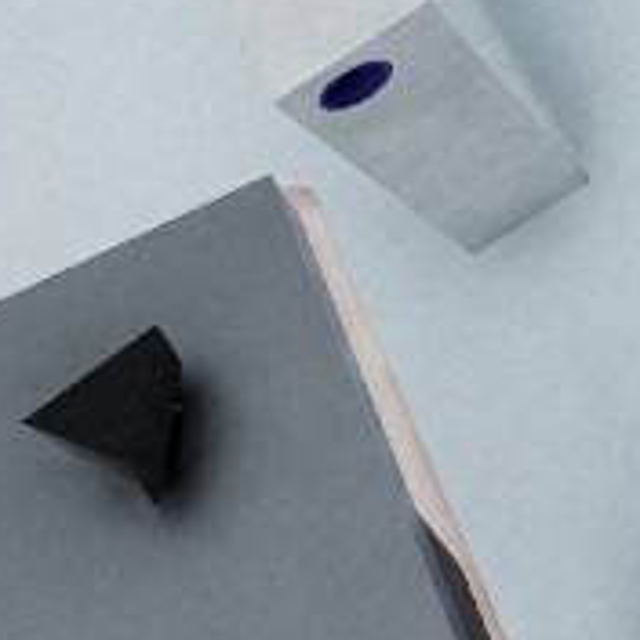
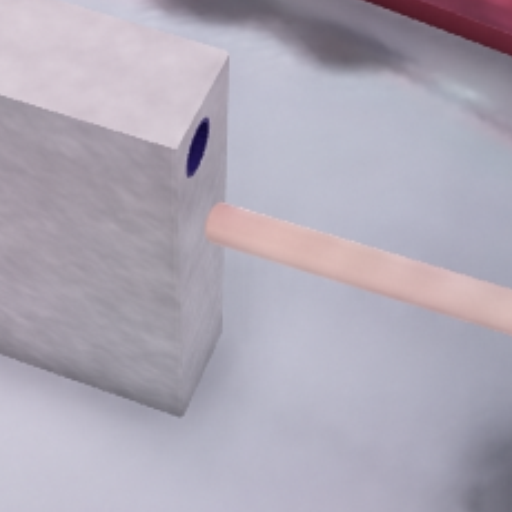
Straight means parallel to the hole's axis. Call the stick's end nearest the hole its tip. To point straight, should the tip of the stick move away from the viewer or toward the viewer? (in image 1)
toward
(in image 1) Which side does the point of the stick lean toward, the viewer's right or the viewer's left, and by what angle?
The viewer's right, 5°
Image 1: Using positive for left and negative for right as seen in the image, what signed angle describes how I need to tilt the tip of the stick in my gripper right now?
5°
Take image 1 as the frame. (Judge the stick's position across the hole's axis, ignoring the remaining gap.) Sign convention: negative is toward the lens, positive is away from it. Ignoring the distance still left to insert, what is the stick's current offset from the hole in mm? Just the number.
0.9
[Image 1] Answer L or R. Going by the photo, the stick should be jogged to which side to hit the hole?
R
